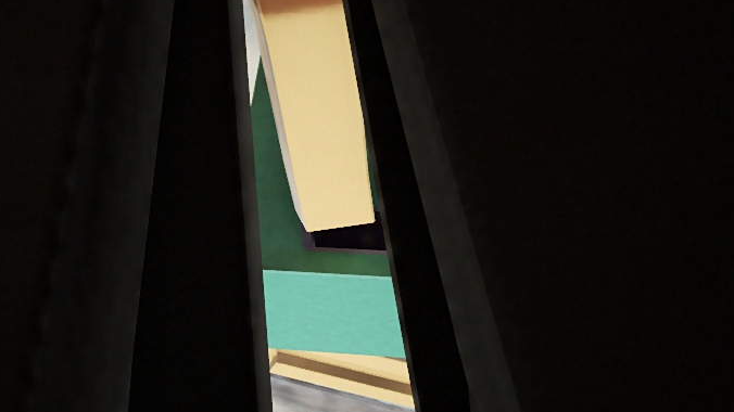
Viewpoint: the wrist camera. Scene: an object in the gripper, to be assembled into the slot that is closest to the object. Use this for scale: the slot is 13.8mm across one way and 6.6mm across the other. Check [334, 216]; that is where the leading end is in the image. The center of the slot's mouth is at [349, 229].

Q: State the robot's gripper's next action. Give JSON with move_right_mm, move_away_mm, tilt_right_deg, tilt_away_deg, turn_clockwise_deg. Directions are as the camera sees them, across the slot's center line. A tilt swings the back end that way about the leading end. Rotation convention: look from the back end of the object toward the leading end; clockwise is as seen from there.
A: {"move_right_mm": 1.8, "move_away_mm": 0.0, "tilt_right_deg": 0, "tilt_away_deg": 6, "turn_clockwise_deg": 12}

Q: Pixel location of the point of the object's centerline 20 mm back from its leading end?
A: [321, 150]

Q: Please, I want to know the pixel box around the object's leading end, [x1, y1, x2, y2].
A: [297, 199, 374, 232]

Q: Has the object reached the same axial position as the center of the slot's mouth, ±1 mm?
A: no

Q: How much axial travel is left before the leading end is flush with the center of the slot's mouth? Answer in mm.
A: 4.5 mm

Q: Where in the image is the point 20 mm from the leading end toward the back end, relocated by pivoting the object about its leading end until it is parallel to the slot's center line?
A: [320, 137]

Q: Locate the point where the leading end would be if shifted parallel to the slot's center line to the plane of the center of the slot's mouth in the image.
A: [337, 231]
